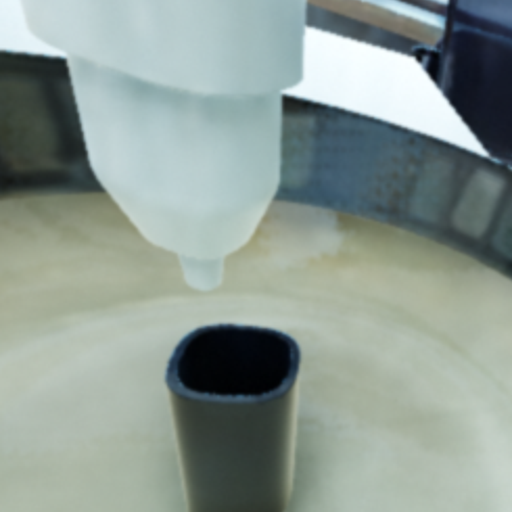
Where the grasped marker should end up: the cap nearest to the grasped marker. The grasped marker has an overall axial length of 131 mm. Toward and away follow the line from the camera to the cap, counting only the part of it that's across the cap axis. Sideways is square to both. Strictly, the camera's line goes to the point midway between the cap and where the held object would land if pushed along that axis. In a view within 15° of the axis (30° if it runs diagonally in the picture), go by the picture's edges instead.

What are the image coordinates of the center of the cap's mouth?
[237, 360]
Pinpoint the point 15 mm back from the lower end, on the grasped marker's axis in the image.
[193, 166]
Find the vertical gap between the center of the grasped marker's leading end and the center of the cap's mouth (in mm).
18.2 mm
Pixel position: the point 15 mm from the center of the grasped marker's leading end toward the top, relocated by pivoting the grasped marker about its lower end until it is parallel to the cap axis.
[195, 165]
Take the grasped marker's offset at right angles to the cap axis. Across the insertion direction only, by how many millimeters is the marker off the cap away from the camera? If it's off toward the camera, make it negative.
-6.1 mm
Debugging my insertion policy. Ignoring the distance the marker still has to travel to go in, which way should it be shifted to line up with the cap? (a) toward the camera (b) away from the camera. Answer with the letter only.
b
